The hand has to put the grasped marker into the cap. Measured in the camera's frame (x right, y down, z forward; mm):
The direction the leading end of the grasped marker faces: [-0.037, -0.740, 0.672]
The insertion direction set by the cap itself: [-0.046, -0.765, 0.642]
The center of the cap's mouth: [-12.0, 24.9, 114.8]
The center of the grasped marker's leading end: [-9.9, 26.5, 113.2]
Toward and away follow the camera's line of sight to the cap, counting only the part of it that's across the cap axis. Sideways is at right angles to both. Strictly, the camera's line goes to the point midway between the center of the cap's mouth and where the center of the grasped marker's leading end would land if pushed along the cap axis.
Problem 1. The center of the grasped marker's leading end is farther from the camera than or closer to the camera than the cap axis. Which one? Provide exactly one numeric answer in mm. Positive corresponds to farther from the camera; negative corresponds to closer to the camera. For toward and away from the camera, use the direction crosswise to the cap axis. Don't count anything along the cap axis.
-0.4
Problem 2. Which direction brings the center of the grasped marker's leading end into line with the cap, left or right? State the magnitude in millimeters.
Left, 1.9 mm
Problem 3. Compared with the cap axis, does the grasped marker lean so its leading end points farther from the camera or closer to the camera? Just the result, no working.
Farther
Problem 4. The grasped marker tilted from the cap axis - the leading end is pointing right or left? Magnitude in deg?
Right, 0.7 deg
